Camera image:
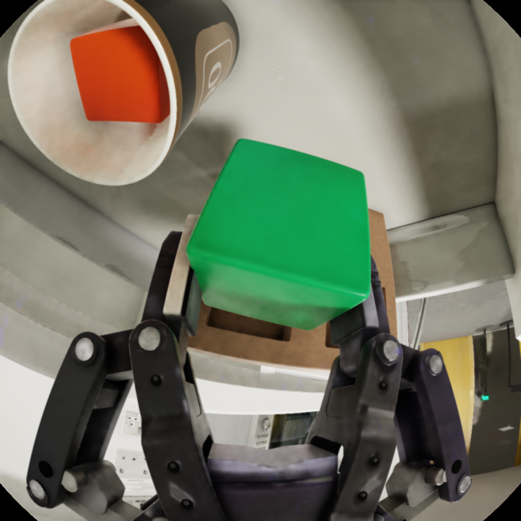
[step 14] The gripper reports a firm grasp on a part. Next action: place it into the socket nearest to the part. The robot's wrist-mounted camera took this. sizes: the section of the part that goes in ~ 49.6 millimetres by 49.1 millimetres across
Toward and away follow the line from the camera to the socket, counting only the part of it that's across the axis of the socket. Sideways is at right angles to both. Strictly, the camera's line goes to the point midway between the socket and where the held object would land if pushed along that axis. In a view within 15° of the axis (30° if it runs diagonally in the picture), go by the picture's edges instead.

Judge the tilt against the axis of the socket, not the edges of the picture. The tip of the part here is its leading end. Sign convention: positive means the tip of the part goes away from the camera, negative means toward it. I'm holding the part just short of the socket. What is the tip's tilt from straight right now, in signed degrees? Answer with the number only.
3
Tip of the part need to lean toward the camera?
Yes
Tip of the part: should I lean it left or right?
Left.
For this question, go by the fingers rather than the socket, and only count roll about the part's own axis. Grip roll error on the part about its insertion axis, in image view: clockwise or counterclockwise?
clockwise
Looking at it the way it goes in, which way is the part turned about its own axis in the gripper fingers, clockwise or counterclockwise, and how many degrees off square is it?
10° clockwise
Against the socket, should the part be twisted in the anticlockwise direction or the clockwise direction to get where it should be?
anticlockwise
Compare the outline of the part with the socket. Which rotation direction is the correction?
Counterclockwise
